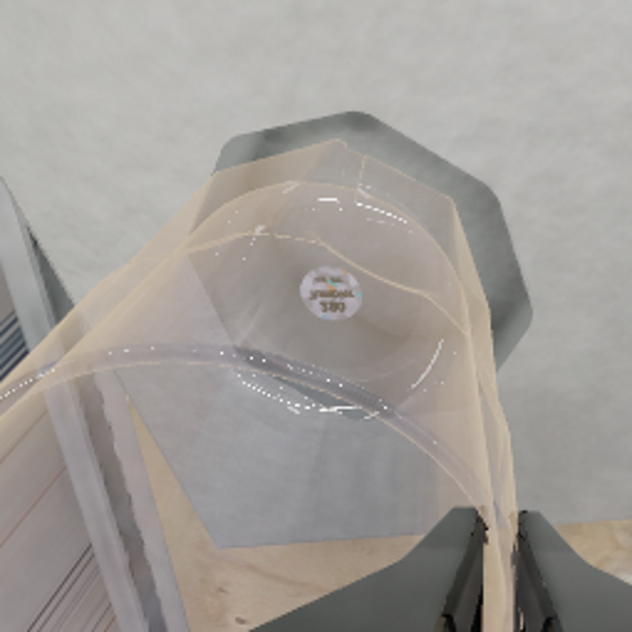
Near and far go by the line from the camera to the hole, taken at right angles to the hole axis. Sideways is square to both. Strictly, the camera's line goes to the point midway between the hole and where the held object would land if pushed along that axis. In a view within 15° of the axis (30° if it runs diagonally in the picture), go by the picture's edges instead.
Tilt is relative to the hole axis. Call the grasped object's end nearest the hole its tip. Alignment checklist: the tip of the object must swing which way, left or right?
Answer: right

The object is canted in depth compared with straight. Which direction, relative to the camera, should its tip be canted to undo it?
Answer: Toward the camera

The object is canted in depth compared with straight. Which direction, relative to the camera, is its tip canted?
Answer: Away from the camera

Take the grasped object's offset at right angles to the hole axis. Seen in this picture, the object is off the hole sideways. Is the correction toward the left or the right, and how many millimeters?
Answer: Toward the right, 3.7 mm

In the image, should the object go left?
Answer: No

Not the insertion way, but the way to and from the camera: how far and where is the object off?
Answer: 2.0 mm too close to the camera

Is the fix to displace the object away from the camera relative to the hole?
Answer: Yes

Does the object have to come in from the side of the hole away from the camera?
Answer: No
